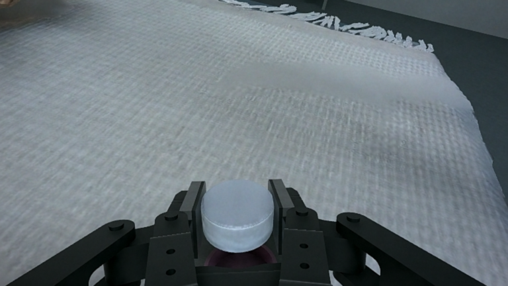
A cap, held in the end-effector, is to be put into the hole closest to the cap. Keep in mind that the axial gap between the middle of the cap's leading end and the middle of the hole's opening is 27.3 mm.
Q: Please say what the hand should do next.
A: Shift the cap 3 mm toward the camera. Then push it straight in.

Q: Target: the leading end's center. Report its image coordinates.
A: [238, 225]

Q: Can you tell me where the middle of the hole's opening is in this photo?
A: [240, 266]

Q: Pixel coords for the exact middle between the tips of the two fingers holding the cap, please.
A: [237, 201]

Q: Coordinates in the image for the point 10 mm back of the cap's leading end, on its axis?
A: [237, 210]

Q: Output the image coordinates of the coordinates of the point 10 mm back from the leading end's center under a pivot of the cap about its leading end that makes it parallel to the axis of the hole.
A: [237, 210]

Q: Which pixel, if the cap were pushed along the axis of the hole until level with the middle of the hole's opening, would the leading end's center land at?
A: [240, 262]
